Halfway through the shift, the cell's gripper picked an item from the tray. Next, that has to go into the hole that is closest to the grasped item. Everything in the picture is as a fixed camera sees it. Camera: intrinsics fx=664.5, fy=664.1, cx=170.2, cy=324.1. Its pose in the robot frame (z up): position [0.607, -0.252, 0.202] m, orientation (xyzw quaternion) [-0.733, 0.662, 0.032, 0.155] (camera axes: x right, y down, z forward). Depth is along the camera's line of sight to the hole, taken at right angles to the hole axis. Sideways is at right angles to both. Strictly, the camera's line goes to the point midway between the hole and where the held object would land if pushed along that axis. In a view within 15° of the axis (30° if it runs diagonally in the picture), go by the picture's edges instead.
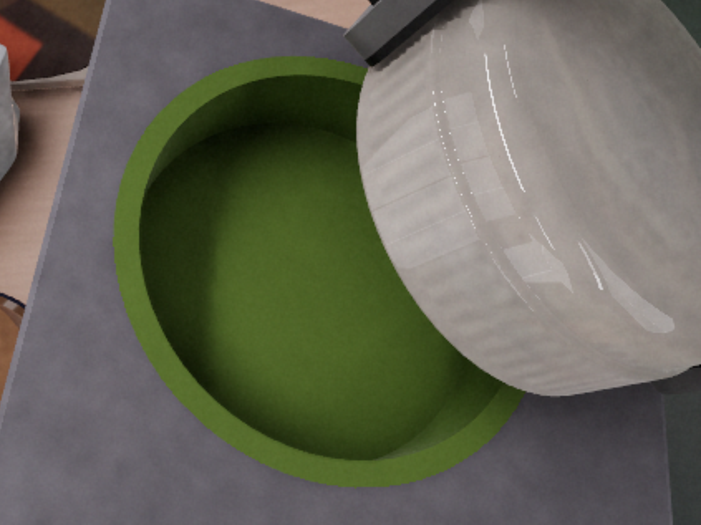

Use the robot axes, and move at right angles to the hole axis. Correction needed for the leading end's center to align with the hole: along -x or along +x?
-x
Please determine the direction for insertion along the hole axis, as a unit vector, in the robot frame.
[-0.16, 0.43, -0.89]
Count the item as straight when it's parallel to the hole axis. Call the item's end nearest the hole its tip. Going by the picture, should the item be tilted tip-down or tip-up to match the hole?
tip-down
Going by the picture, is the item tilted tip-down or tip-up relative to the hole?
tip-up
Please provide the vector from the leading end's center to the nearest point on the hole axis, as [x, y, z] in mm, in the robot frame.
[-9.8, 22.7, 12.8]
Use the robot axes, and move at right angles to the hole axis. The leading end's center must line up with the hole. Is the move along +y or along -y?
+y
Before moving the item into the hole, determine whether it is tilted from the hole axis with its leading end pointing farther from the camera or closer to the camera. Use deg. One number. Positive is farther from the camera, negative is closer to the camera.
-12
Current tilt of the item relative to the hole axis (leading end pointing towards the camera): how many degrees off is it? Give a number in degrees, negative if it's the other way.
12
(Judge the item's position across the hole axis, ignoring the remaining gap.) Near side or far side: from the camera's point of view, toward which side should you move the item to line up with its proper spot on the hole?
Near side
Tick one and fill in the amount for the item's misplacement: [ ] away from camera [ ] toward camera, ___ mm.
Away from camera, 25.8 mm
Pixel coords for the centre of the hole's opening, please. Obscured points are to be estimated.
(342, 251)
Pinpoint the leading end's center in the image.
(508, 200)
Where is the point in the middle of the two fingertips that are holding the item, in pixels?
(519, 194)
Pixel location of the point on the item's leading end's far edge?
(583, 132)
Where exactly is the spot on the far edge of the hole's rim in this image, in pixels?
(470, 158)
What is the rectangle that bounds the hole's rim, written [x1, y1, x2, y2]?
[140, 75, 524, 459]
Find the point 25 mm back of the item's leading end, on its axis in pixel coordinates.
(662, 127)
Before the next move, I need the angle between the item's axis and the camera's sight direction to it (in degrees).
60°
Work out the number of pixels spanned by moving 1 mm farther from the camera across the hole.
4.7
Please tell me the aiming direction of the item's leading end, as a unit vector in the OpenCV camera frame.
[-0.45, 0.26, 0.85]
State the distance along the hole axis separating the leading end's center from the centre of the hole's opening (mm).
11.2 mm
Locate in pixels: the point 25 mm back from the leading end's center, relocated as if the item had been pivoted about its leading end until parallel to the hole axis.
(630, 118)
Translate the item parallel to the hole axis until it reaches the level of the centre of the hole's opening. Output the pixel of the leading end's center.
(468, 227)
